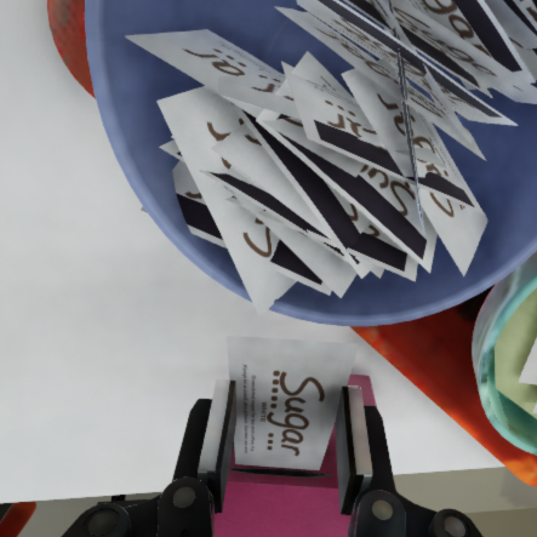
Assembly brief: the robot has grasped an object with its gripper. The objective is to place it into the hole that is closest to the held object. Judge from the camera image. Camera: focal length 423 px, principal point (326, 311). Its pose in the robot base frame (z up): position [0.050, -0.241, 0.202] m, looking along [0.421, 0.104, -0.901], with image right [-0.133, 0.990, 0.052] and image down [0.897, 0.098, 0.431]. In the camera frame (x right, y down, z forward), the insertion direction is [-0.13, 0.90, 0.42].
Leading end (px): (277, 467)
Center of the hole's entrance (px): (278, 472)
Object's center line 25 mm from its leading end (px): (283, 424)
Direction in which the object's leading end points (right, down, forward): [-0.15, 0.83, 0.54]
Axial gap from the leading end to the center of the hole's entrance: 2.4 mm
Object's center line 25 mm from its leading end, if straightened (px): (283, 417)
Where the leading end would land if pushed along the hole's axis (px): (277, 471)
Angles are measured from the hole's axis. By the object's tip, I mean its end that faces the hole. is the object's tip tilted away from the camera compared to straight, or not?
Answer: yes
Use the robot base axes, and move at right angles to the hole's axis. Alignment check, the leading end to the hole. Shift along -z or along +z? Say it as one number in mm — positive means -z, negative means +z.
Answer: -0.3
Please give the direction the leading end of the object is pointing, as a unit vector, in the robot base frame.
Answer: [0.99, -0.01, -0.14]
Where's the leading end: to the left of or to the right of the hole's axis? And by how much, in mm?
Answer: 0.6 mm left
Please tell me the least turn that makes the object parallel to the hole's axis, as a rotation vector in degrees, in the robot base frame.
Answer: [0, -8, 0]
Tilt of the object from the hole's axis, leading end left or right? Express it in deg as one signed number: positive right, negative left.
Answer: -0.7
